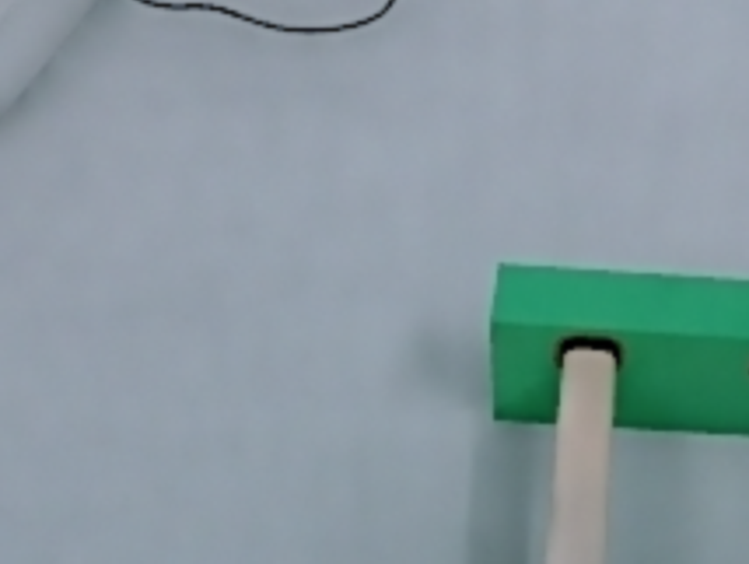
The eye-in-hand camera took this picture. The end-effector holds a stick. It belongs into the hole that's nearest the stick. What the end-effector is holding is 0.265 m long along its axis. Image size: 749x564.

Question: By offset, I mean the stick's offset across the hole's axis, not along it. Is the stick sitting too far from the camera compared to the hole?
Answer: Yes
